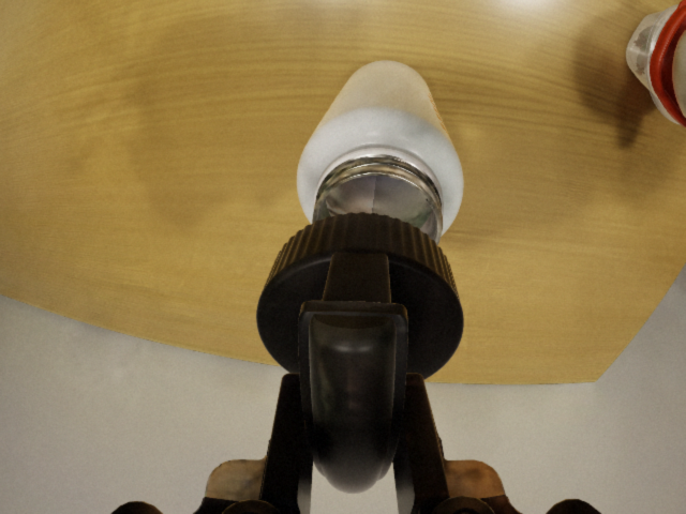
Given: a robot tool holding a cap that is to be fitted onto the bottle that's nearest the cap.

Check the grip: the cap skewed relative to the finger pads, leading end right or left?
Right
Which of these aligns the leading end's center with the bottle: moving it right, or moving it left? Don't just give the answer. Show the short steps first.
Leading end at (361, 292), bottle at (376, 231)
Gap along the axis ≈ 36.4 mm
Pushed straight on, it lands at (369, 235)
Its miss has a component of 6.5 px left
Scale that way ≈ 2.23 px/mm
Offset = 6.5 / 2.23 = 2.9 mm
So: Right
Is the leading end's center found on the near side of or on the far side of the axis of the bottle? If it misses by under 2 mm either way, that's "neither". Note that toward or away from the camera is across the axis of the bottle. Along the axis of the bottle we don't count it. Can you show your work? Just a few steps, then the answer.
Leading end at (361, 292), bottle at (376, 231)
Gap along the axis ≈ 36.4 mm
Pushed straight on, it lands at (369, 235)
Its miss has a component of 5.1 px to the far side
Scale that way ≈ 1.81 px/mm
Offset = 5.1 / 1.81 = 2.8 mm
So: Far side
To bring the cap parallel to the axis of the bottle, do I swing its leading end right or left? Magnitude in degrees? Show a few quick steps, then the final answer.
Leading end at (361, 292)
50 mm back along its center line: (354, 412)
If it were straight, that would be at (343, 418)
The difference has a component of 10.1 px right
At about 3.65 px/mm, that's 10.1 / 3.65 = 2.8 mm
Its tail end leans asin(2.8 / 50) = 3° that way, so its leading end points left
So: Right, 3 degrees
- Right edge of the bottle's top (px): (441, 239)
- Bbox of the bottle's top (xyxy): [312, 171, 441, 279]
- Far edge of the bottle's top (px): (370, 278)
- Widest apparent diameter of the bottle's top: 130 px
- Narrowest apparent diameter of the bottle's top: 106 px
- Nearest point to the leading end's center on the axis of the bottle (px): (370, 288)
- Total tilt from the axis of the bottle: 6 degrees
